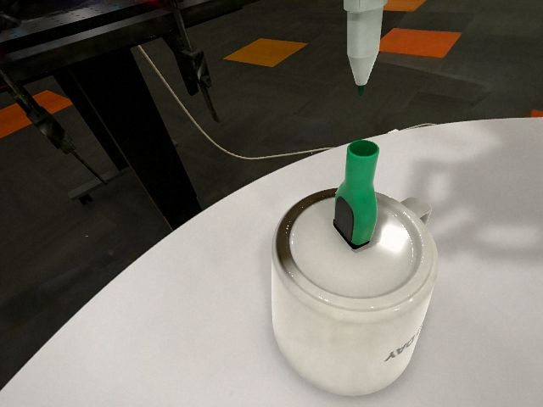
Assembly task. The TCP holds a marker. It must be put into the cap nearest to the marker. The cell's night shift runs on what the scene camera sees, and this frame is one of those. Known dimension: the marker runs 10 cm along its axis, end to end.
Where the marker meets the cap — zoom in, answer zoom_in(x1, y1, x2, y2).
zoom_in(270, 20, 460, 210)
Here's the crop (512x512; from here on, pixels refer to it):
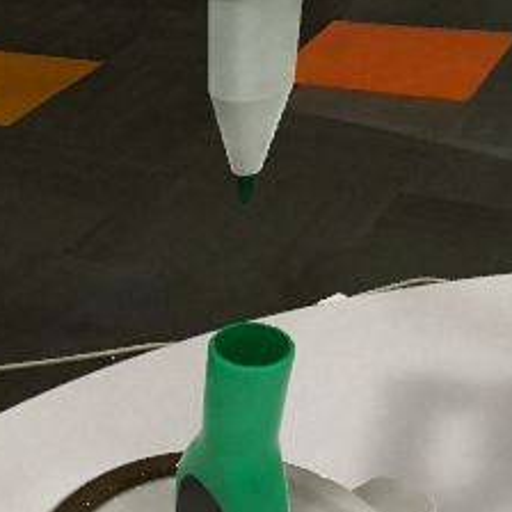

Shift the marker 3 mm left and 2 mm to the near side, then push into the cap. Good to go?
No. That move goes the wrong way. Tilt the marker's rear end 3° right and 4° to the far side, pivoting on its lower end. Shift the marker 3 mm right and 2 mm to the near side. Then guide it straight in.
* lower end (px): (244, 211)
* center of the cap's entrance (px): (251, 344)
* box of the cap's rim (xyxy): [214, 324, 289, 366]
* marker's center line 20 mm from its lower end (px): (254, 18)
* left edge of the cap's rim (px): (213, 342)
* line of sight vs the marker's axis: 60°
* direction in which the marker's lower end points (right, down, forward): [0.19, 0.65, 0.74]
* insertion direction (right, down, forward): [0.12, 0.69, 0.71]

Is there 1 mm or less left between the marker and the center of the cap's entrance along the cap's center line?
no
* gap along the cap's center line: 17 mm
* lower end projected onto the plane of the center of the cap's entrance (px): (230, 333)
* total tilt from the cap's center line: 5°
